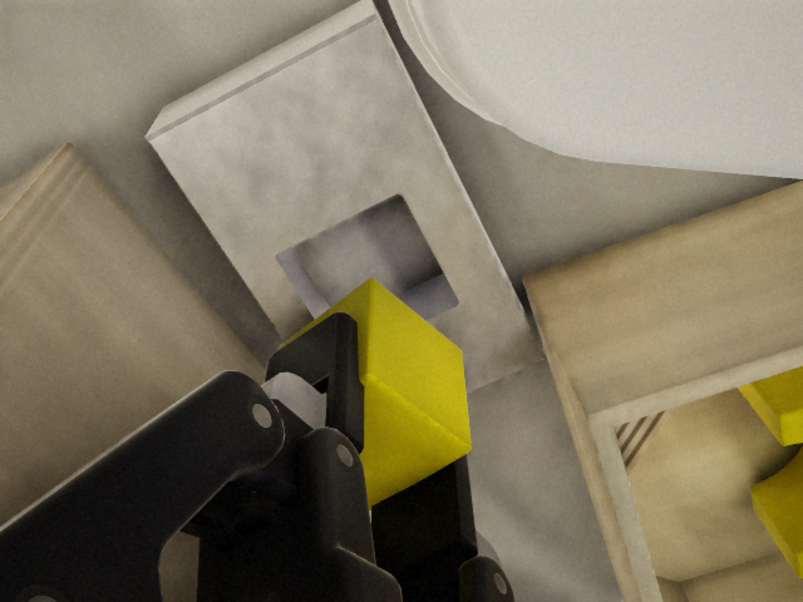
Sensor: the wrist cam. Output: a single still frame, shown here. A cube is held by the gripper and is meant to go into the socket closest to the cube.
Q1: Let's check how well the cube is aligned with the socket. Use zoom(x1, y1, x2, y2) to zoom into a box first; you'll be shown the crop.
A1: zoom(90, 70, 570, 550)
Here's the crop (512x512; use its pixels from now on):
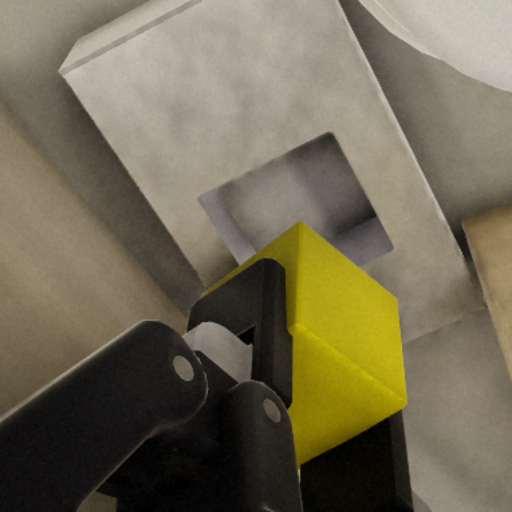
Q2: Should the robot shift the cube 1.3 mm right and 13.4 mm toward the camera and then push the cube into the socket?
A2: No. Tilt the cube's back end 5° right and 11° toward the camera, pivoting on its leading end. Roll it 17° clockwise, as seen from its back end. Then make that move, and guide it straight in.
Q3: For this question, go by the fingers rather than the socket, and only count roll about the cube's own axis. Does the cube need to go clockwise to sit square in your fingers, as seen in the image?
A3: Yes
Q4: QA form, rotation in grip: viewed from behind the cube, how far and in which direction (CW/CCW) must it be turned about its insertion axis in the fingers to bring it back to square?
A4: 5° CW
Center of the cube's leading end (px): (299, 296)
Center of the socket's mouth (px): (298, 224)
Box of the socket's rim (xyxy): [195, 129, 395, 309]
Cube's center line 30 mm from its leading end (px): (296, 405)
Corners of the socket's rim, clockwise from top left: (195, 197), (331, 129), (395, 249), (267, 309)
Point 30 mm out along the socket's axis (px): (306, 298)
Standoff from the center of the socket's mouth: 7.4 mm
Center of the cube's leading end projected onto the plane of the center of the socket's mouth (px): (297, 278)
